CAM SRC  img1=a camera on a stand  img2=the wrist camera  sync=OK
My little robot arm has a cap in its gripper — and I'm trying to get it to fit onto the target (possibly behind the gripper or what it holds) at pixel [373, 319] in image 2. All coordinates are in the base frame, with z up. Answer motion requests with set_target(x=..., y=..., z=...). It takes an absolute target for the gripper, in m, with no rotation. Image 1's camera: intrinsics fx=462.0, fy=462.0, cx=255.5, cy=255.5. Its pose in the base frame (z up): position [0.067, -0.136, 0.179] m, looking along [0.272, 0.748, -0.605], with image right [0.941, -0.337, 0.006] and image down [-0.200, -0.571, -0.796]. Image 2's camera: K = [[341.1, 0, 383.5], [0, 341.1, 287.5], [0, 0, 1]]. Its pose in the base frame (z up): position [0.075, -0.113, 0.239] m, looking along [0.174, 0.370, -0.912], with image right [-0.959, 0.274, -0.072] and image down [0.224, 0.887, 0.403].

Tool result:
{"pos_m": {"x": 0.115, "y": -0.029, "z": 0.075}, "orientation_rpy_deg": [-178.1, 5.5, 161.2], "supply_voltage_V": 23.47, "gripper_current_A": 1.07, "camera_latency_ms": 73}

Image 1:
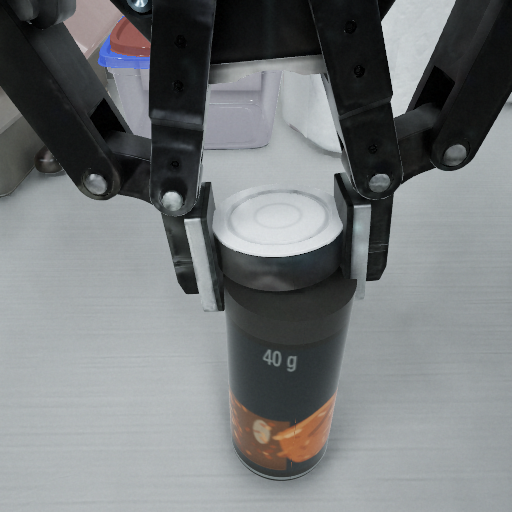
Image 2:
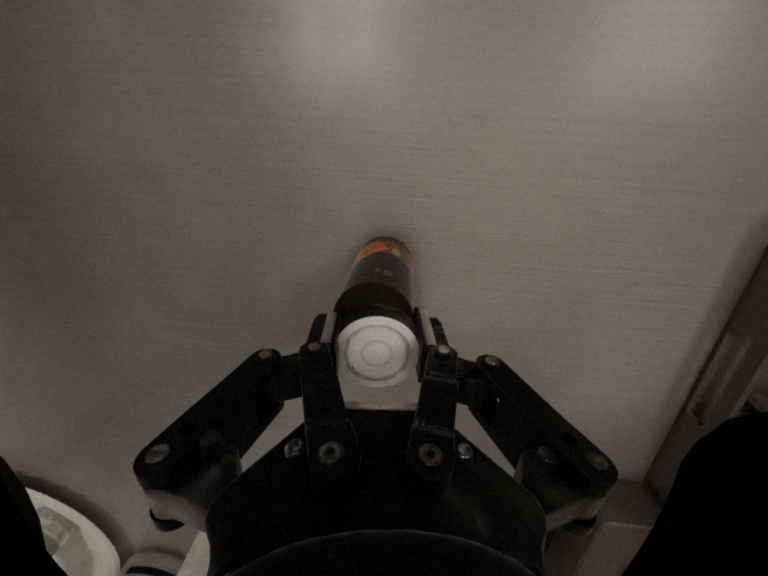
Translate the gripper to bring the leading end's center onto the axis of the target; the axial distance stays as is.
set_target(x=0.114, y=-0.039, z=0.075)
